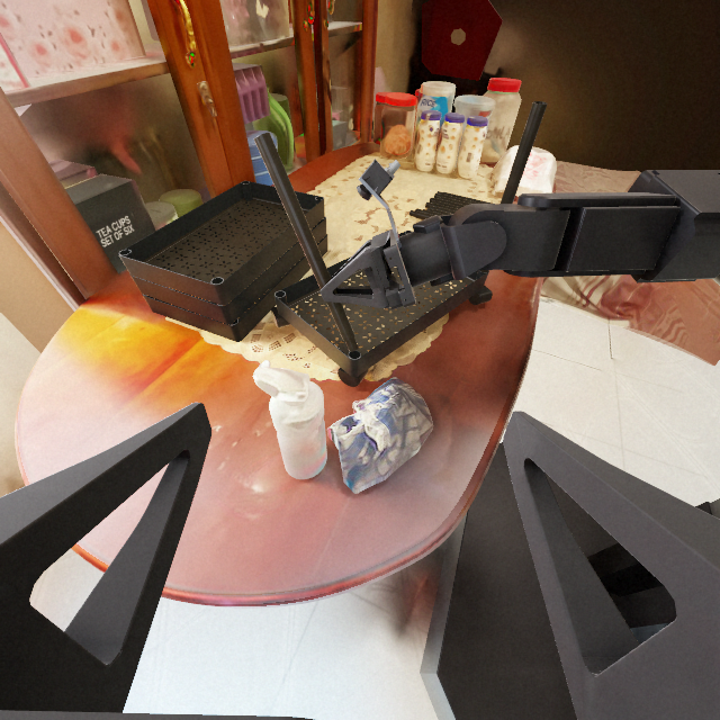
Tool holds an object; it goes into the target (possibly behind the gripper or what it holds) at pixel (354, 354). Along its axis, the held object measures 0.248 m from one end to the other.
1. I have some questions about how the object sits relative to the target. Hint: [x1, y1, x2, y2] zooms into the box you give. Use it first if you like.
[310, 290, 430, 410]
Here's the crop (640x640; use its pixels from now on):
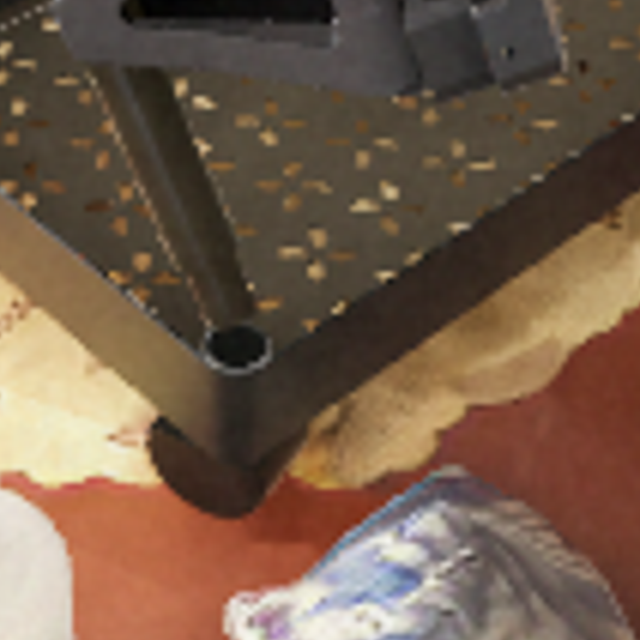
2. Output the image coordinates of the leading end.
(233, 315)
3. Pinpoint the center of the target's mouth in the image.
(236, 346)
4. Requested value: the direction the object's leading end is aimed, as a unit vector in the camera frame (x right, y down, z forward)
[0.35, 0.82, 0.45]
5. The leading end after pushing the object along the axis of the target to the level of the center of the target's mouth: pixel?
(233, 325)
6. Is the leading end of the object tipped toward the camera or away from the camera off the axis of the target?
Toward
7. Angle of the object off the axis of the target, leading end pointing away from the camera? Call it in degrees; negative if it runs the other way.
-19.1
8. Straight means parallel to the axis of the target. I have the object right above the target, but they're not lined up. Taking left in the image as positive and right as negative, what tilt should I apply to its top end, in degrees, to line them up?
-21.9°
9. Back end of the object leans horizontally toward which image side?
Left
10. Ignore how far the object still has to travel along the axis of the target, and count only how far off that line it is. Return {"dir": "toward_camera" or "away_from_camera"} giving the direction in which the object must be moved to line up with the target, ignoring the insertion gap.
{"dir": "toward_camera"}
